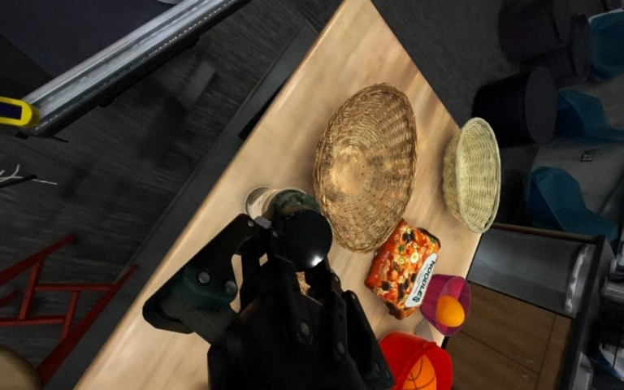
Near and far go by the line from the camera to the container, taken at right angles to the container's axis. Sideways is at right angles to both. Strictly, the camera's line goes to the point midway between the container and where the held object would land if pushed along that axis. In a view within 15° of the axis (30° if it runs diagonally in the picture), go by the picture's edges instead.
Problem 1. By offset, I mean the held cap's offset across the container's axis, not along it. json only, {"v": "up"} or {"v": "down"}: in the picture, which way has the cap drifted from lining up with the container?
{"v": "down"}
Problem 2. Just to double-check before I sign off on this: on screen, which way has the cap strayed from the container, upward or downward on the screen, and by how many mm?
Downward, 14.4 mm
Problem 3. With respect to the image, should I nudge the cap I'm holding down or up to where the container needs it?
up
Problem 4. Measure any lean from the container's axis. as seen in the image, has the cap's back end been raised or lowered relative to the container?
it's been lowered.
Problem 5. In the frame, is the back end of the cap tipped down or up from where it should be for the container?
down
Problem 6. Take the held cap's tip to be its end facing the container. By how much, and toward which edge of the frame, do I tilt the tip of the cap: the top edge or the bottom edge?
8.5° toward the bottom edge
